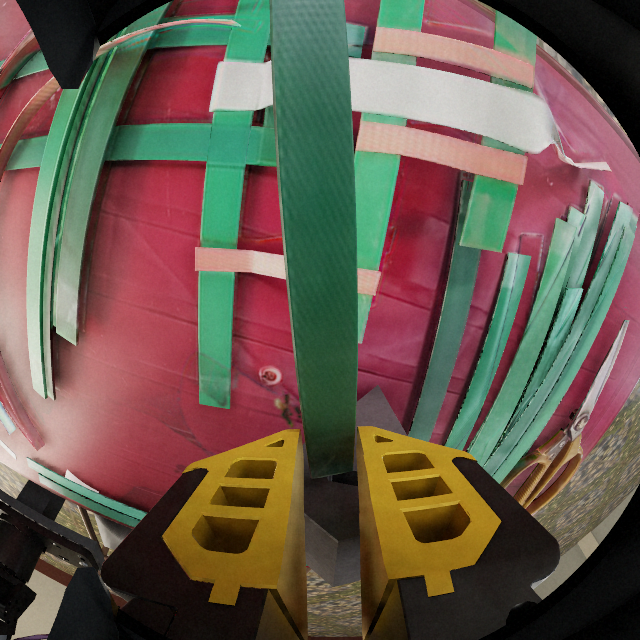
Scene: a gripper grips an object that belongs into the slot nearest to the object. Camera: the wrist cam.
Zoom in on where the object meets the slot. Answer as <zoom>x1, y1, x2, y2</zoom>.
<zoom>200, 320, 430, 550</zoom>
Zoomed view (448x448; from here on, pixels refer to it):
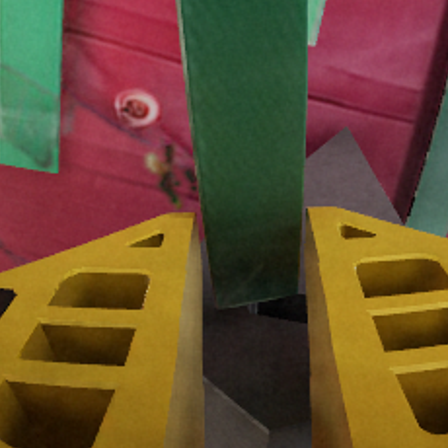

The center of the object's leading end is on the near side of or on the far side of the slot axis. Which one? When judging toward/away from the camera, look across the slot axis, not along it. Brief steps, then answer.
Leading end at x=256, y=300, slot at x=303, y=308
Gap along the axis ≈ 7.0 mm
Pushed straight in, it lands at x=255, y=325
Its miss has a component of 19.9 px to the near side
Scale that way ≈ 4.22 px/mm
Offset = 19.9 / 4.22 = 4.7 mm
Answer: near side

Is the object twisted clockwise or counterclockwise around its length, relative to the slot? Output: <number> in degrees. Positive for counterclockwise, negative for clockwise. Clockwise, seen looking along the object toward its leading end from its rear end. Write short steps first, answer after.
Across its leading end, its midline runs from x=215, y=306 to x=297, y=294
Matched to the slot, that would run from x=217, y=293 to x=297, y=307
So it's rolled about 22° counterclockwise
Answer: 22

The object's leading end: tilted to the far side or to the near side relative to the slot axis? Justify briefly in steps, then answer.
If it were straight, the object would be seen about 39° from end-on
It's seen about 34° from end-on
Its rear end leans 39 - 34 = 5° to the near side, so its leading end points to the far side
Answer: far side

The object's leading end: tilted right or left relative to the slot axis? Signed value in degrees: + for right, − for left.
4

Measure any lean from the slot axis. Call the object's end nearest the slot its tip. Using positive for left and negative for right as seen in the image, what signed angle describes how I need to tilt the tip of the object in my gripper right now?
4°

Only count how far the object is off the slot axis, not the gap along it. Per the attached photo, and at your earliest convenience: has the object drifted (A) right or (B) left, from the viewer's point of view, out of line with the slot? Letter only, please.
B

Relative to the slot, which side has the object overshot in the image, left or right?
Left

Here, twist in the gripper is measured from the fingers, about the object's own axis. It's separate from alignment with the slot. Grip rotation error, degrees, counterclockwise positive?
+7°

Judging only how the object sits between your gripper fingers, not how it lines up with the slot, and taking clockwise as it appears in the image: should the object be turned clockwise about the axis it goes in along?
Yes

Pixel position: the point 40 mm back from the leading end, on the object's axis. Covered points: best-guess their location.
x=240, y=123

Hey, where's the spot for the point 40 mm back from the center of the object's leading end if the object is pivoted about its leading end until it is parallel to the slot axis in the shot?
x=264, y=107
